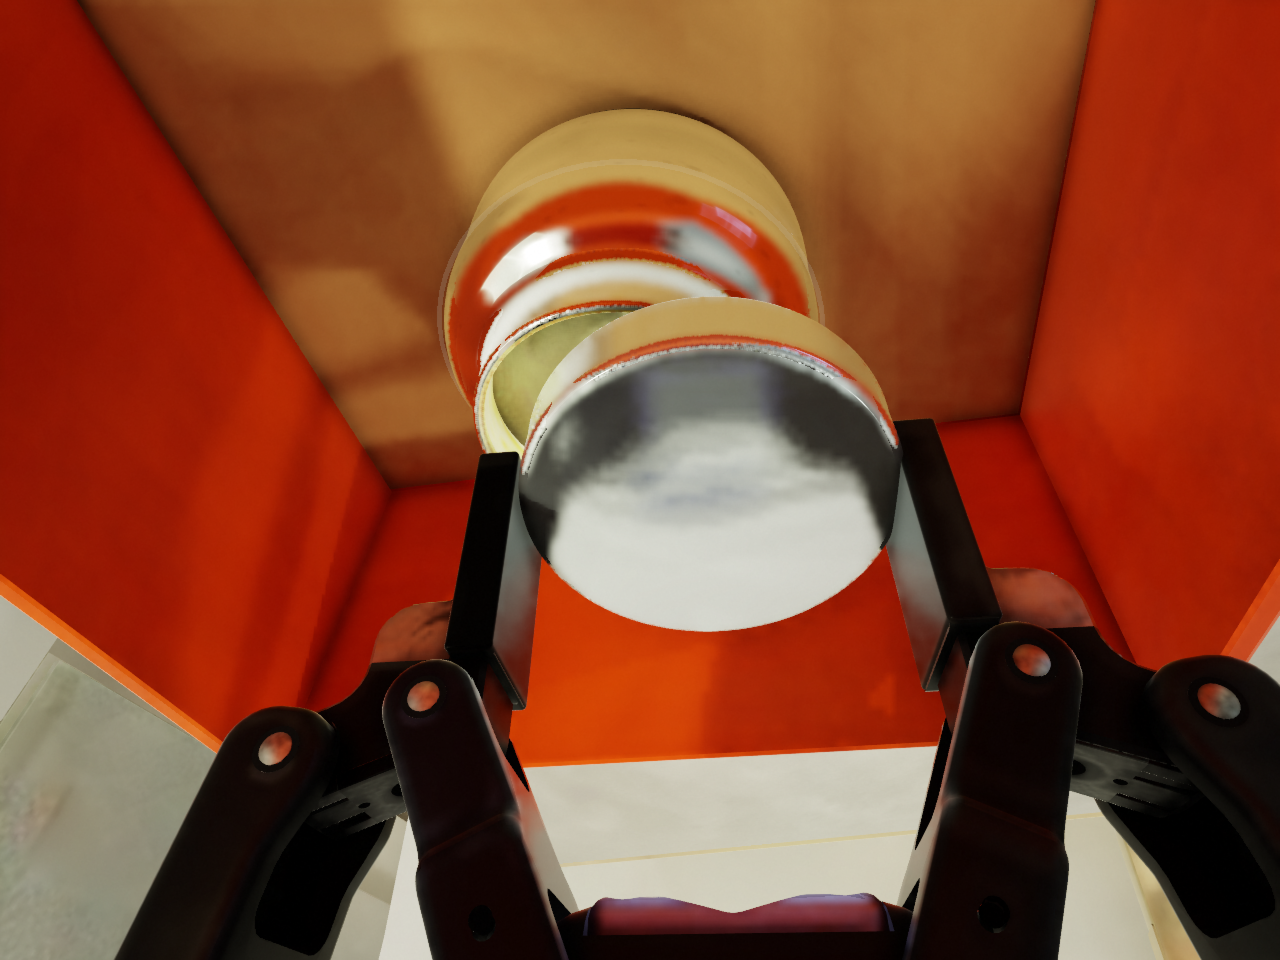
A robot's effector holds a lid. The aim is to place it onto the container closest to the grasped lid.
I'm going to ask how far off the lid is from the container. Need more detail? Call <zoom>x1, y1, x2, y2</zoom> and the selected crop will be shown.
<zoom>230, 140, 1010, 920</zoom>
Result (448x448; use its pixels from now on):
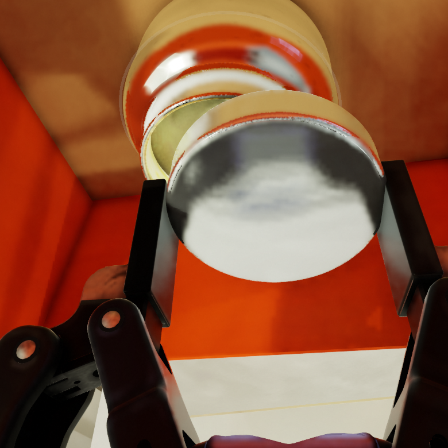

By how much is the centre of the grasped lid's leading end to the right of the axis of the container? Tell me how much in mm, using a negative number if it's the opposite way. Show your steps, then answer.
Leading end at (273, 184), container at (225, 168)
Gap along the axis ≈ 12.2 mm
Pushed straight on, it lands at (273, 158)
Its miss has a component of 47.0 px to the right
Scale that way ≈ 2.99 px/mm
Offset = 47.0 / 2.99 = 15.7 mm
Answer: +15.7

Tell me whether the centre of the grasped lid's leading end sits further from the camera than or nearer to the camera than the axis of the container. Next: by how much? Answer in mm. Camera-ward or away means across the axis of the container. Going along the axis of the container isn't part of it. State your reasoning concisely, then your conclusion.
Leading end at (273, 184), container at (225, 168)
Gap along the axis ≈ 12.2 mm
Pushed straight on, it lands at (273, 158)
Its miss has a component of 11.5 px nearer to the camera
Scale that way ≈ 2.25 px/mm
Offset = 11.5 / 2.25 = 5.1 mm
Answer: 5.1 mm nearer

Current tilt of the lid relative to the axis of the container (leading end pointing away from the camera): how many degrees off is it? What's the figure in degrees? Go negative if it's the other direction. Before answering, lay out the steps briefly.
If it were straight, the lid would be seen about 44° from end-on
It's seen about 38° from end-on
Its tail end leans 44 - 38 = 6° nearer to the camera, so its leading end points further from the camera
Answer: +6
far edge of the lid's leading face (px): (268, 254)
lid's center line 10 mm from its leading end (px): (274, 204)
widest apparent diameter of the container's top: 174 px
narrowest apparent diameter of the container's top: 131 px
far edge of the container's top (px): (226, 225)
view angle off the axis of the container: 42°
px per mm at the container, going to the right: 2.9
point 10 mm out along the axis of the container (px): (223, 189)
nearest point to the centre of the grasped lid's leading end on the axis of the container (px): (223, 194)
